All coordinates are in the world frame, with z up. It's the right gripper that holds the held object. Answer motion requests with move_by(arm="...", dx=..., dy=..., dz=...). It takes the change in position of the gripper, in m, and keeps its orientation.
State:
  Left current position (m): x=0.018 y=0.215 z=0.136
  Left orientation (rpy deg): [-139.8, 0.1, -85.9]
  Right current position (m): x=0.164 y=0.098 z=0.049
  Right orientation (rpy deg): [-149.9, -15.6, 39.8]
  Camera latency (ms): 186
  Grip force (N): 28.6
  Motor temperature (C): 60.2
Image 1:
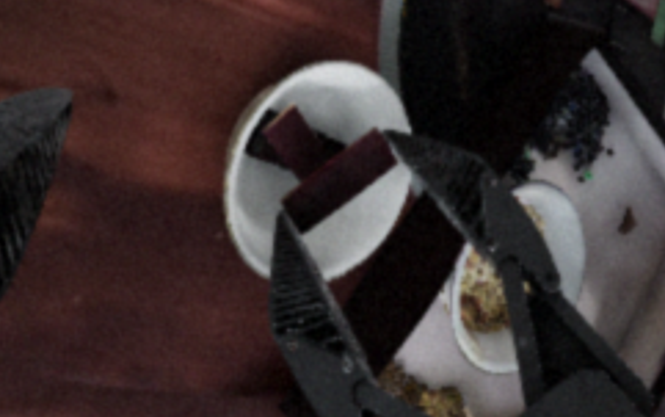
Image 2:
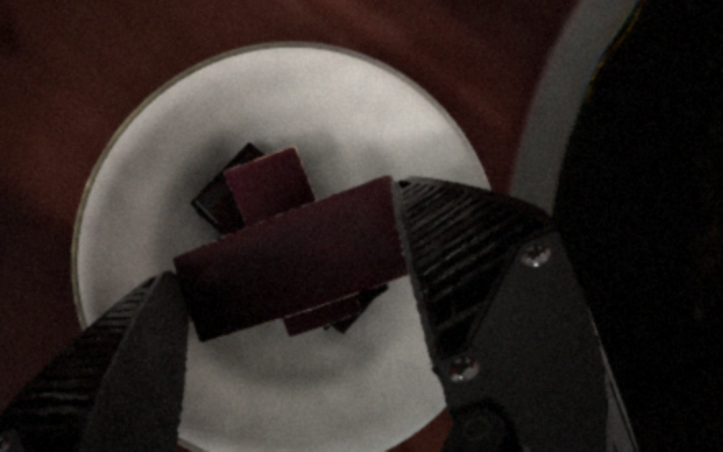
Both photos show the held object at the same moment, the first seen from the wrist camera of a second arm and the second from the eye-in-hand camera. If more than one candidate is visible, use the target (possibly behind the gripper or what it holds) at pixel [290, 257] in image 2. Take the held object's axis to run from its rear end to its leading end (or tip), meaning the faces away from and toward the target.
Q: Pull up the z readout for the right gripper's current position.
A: 0.049
